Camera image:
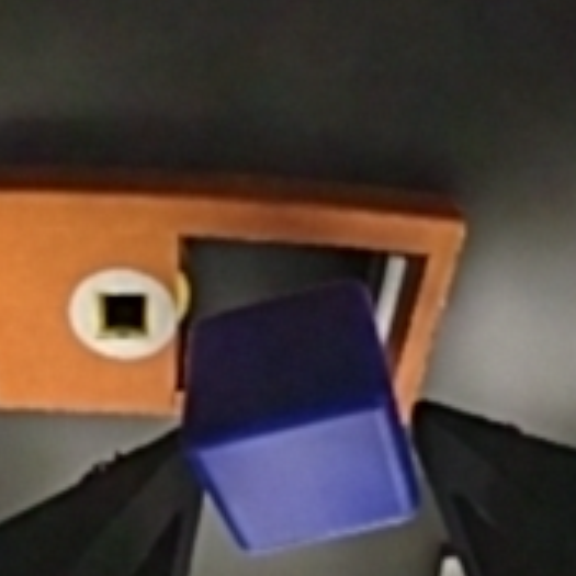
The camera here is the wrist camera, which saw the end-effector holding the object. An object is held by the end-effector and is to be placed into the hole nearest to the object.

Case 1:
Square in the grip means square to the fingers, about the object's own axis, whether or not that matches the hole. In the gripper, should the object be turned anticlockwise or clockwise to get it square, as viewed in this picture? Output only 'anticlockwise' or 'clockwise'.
clockwise
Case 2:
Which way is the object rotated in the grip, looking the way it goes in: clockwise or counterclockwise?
counterclockwise
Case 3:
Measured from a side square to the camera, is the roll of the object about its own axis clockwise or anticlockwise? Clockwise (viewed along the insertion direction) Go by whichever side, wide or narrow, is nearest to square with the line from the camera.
Anticlockwise
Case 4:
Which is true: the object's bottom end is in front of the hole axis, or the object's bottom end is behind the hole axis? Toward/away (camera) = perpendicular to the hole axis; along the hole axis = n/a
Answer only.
Behind
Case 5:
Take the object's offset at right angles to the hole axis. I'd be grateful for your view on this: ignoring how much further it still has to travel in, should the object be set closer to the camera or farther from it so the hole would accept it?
closer
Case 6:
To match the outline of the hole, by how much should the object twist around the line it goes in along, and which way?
Clockwise, 22°.
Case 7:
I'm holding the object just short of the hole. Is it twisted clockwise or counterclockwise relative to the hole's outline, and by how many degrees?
Counterclockwise, 22 degrees.
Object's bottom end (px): (295, 357)
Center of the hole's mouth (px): (293, 324)
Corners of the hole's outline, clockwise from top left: (178, 234), (428, 254), (388, 401), (174, 390)
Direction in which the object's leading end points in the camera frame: [-0.09, -0.69, 0.72]
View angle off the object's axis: 38°
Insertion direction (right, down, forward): [-0.08, -0.70, 0.71]
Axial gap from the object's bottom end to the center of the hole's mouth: 5.2 mm
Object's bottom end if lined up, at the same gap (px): (294, 338)
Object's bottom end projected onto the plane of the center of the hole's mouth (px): (294, 344)
